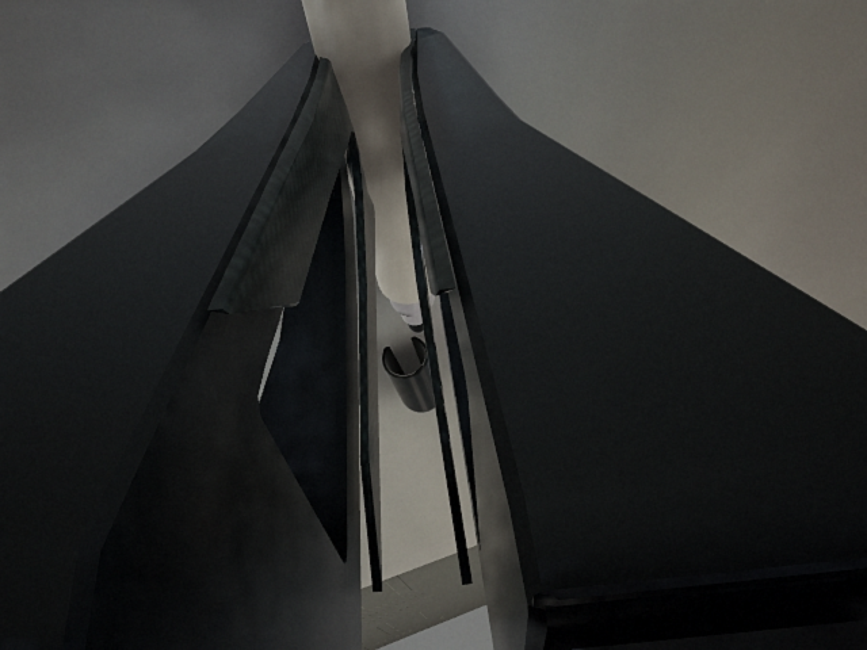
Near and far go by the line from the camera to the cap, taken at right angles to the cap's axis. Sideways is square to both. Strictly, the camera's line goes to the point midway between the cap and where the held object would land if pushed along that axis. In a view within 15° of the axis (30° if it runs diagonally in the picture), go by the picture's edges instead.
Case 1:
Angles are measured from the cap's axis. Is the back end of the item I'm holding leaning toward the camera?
Yes.
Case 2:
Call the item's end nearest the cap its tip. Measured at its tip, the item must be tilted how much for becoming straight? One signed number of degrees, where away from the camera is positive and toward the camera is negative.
-2°
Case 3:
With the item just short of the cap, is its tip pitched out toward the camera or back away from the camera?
Back away from the camera
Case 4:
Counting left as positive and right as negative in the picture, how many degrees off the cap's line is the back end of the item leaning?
-5°
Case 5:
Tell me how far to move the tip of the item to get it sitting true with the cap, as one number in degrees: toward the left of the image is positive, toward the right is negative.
-5°
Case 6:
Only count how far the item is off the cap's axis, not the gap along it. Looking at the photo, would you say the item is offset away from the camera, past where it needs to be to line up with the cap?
No
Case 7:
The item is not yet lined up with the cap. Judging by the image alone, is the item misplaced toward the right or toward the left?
Toward the right
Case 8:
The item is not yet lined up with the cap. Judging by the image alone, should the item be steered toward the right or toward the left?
Toward the left
